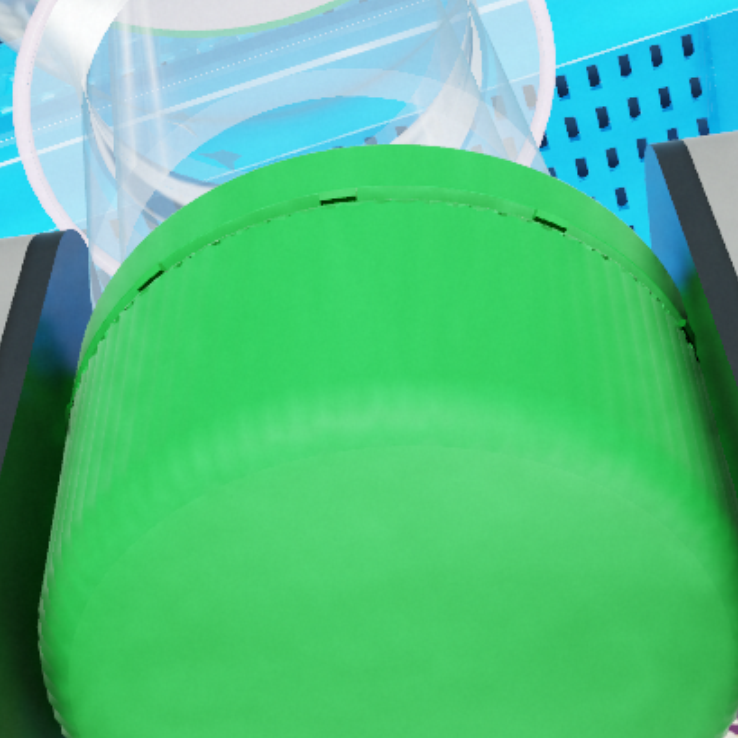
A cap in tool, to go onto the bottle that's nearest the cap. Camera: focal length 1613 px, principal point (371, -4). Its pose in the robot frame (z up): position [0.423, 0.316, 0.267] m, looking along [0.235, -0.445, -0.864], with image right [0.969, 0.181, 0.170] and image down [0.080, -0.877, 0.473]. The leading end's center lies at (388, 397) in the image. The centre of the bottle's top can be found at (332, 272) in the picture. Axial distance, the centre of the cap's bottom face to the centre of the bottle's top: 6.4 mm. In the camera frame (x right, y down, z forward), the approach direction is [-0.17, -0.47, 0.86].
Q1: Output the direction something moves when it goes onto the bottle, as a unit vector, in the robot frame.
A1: [0.00, 0.00, -1.00]
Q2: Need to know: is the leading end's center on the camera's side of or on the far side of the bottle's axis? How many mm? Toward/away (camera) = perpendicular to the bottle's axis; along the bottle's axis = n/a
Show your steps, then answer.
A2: Leading end at (388, 397), bottle at (332, 272)
Gap along the axis ≈ 6.4 mm
Pushed straight on, it lands at (367, 314)
Its miss has a component of 49.0 px away from the camera
Scale that way ≈ 14.84 px/mm
Offset = 49.0 / 14.84 = 3.3 mm
Answer: far side, 3.3 mm
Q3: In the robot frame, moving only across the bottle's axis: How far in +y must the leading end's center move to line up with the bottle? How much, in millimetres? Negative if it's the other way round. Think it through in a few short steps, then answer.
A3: Move right ≈ -1.2 mm, along [0.93, 0.36, 0.00]
Move away from the camera ≈ -3.3 mm, along [0.36, -0.93, 0.00]
y: -1.2 × 0.36 + -3.3 × -0.93 = 2.6 mm
Answer: 2.6
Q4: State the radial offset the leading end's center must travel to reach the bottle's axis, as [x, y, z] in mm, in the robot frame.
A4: [-2.3, 2.6, 0.0]
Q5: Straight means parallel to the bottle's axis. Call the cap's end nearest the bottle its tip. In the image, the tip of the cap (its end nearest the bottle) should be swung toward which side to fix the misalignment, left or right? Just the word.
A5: left
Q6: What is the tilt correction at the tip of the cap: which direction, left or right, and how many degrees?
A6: Left, 8°
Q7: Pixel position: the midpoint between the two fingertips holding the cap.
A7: (388, 406)
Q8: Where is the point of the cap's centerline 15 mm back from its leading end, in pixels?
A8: (400, 652)
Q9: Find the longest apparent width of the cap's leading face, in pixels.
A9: 620 px
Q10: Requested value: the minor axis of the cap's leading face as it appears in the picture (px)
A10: 466 px
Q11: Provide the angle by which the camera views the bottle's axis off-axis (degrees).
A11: 39°
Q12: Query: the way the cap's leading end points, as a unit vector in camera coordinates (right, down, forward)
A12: [-0.02, -0.49, 0.87]
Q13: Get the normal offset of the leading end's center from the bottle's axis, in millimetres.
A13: 3.5 mm
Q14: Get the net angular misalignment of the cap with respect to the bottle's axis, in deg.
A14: 8°
